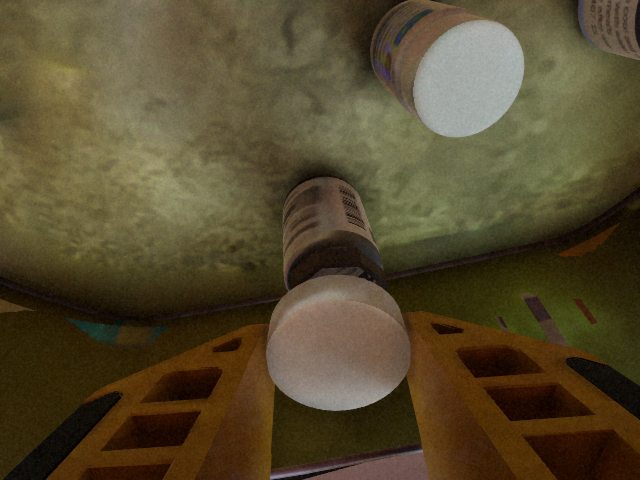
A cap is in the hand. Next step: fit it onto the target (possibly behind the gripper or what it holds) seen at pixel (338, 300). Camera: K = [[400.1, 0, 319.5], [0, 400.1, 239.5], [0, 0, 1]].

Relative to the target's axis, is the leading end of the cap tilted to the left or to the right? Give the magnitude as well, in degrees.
right, 3 deg
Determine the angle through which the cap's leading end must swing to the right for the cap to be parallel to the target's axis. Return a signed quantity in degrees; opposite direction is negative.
-3
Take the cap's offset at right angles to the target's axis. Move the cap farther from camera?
Yes
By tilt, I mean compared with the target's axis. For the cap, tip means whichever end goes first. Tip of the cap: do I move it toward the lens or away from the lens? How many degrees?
Toward the lens, 8°
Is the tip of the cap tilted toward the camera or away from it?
away
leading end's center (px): (336, 330)
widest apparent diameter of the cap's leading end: 133 px
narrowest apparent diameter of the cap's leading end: 105 px
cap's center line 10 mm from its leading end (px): (338, 359)
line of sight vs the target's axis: 44 deg
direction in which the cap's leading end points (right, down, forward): [-0.01, -0.46, 0.89]
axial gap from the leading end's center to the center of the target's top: 11.4 mm
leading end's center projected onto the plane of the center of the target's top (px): (331, 298)
